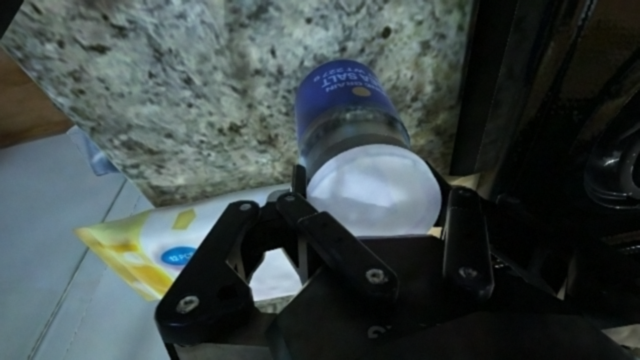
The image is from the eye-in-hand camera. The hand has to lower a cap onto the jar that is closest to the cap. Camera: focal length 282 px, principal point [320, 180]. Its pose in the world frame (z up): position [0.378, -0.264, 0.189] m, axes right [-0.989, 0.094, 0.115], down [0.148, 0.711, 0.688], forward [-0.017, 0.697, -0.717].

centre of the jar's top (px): [360, 178]
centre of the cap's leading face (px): [368, 201]
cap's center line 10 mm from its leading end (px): [372, 214]
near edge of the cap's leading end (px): [351, 147]
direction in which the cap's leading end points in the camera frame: [-0.05, -0.56, 0.82]
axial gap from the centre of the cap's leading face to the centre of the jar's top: 14.8 mm
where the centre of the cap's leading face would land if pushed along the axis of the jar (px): [362, 181]

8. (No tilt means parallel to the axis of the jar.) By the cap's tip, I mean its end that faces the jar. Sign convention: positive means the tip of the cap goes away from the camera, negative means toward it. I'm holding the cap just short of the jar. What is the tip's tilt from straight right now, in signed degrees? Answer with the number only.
10

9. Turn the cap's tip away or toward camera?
toward

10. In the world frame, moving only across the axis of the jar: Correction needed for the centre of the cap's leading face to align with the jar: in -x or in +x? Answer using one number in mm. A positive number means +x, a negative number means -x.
0.8

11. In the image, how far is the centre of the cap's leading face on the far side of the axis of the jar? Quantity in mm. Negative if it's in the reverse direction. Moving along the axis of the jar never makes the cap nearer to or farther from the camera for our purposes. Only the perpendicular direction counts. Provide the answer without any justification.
2.9

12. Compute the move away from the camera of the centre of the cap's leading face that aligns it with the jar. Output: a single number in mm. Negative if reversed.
-2.9

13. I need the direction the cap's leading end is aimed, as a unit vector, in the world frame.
[-0.05, 0.17, -0.98]

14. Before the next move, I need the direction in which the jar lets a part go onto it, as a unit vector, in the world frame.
[0.00, 0.00, -1.00]

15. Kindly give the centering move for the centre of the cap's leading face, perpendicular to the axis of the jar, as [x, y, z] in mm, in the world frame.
[0.8, -2.8, 0.0]

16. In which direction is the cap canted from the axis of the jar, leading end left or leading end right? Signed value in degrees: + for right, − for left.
1
